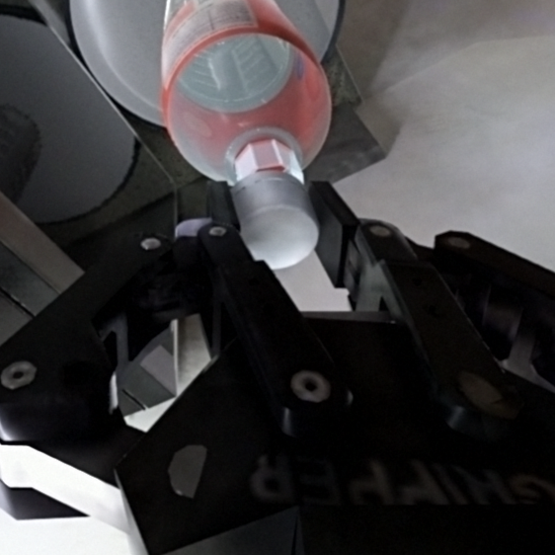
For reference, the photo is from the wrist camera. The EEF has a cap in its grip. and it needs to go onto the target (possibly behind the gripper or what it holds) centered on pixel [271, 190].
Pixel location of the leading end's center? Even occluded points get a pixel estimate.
(266, 202)

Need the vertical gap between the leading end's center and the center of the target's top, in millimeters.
3.5

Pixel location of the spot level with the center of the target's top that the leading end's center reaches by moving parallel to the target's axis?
(264, 197)

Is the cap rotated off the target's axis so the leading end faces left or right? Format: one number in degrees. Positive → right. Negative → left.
0

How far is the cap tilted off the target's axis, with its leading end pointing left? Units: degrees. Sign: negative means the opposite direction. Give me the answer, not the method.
0

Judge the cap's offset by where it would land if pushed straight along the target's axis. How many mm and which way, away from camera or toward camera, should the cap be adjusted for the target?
2.3 mm toward the camera.
